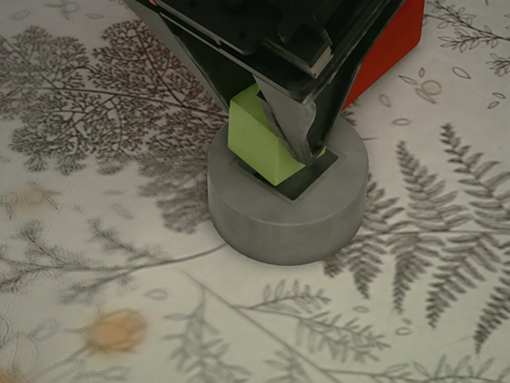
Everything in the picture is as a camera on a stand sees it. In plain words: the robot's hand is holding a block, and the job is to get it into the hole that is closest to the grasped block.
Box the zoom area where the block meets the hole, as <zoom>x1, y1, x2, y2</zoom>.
<zoom>130, 60, 330, 260</zoom>
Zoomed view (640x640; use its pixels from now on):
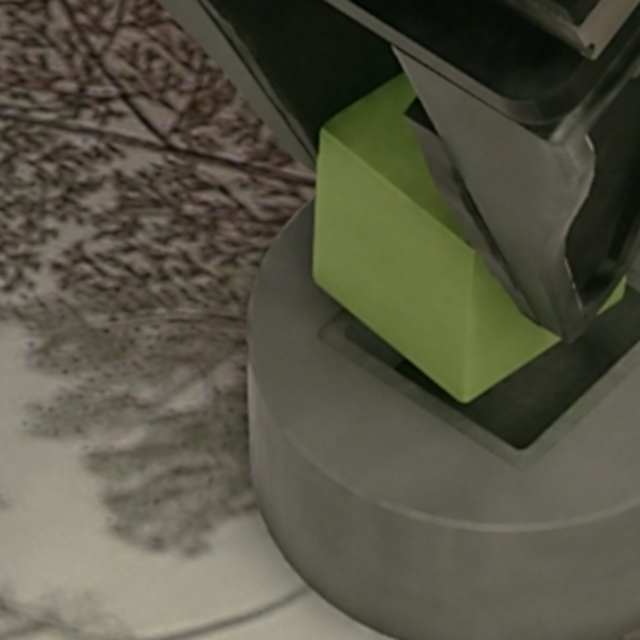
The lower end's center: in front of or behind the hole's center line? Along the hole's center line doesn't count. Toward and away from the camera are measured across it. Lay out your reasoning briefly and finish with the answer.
Lower end at [468, 290], hole at [505, 322]
Gap along the axis ≈ 1.6 mm
Pushed straight in, it lands at [467, 299]
Its miss has a component of 22.3 px away from the viewer
Scale that way ≈ 6.93 px/mm
Offset = 22.3 / 6.93 = 3.2 mm
Final answer: Behind
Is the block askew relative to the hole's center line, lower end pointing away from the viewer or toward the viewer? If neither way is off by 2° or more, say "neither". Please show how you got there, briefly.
If it were straight, the block would be seen about 40° from end-on
It's seen about 43° from end-on
Its top leans 43 - 40 = 3° away from the viewer, so its lower end points toward the viewer
Final answer: Toward
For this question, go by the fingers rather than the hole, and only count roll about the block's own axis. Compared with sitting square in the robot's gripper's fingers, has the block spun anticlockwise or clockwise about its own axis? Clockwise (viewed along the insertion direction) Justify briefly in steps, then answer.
Across its lower end, its midline runs from [391, 228] to [545, 353]
Square in the fingers, that would run from [383, 234] to [554, 347]
So it's rolled about 6° clockwise
Final answer: Clockwise
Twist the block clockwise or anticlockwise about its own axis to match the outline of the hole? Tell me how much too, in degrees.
Anticlockwise, 7°
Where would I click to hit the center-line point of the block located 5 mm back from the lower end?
[470, 259]
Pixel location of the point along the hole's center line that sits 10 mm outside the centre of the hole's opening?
[506, 264]
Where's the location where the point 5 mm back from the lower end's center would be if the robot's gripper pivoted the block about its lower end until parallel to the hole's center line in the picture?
[468, 261]
